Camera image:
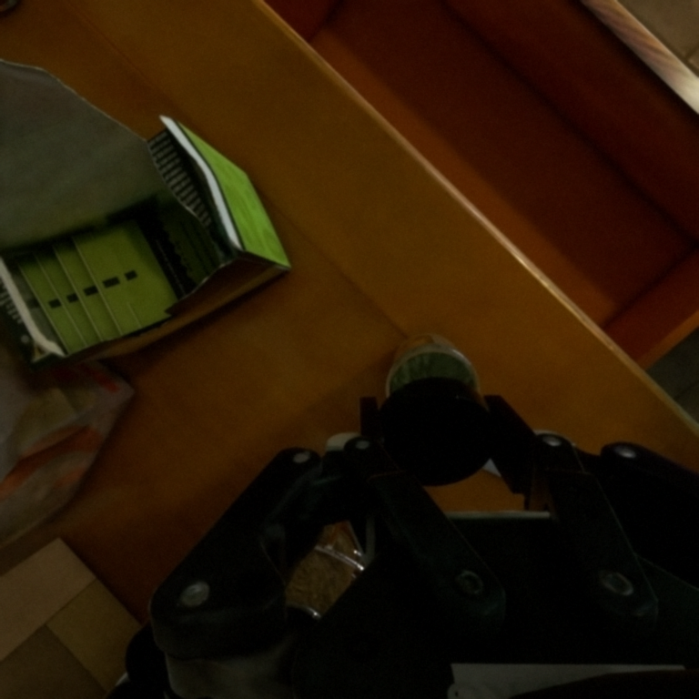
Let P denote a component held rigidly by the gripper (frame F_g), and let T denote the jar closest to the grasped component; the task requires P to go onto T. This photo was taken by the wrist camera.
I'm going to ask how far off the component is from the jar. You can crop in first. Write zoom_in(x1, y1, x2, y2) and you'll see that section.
zoom_in(280, 300, 530, 550)
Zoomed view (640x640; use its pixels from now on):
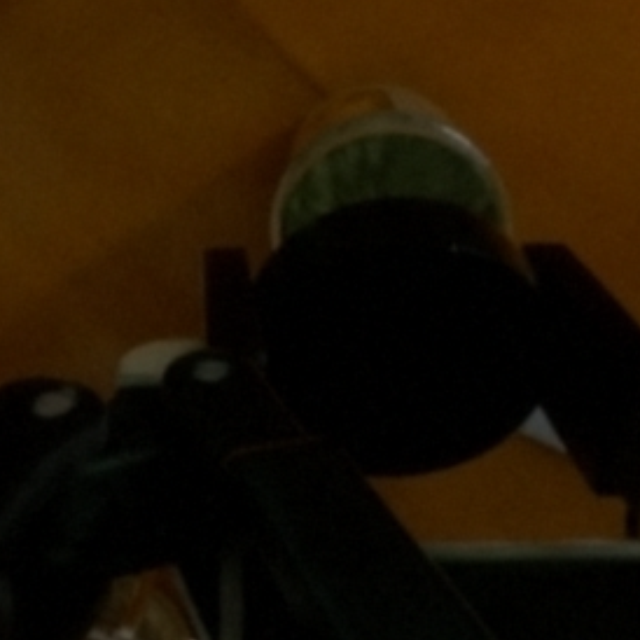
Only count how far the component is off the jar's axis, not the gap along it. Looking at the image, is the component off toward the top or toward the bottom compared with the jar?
It's off toward the bottom of the image.
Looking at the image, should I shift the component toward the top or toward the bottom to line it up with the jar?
Shift it toward the top of the image.
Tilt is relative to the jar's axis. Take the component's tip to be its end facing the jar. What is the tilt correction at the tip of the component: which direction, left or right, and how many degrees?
Right, 8°
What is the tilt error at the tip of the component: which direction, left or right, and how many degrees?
Left, 8°
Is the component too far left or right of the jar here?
left
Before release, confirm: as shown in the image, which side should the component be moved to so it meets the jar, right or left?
Right
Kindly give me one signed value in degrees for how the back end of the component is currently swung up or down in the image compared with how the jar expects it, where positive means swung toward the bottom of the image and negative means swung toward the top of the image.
+22°
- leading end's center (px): (388, 317)
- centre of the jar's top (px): (391, 235)
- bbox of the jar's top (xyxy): [285, 130, 500, 337]
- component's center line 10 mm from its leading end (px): (400, 360)
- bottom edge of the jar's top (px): (388, 337)
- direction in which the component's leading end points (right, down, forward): [0.01, -0.48, 0.88]
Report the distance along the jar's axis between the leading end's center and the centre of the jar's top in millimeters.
Unclear when looking along the axis: about 11 to 31 mm. A look from the side would help.
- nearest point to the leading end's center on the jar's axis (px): (398, 265)
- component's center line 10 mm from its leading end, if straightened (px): (391, 336)
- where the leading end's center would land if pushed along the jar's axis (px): (383, 280)
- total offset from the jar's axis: 8.4 mm
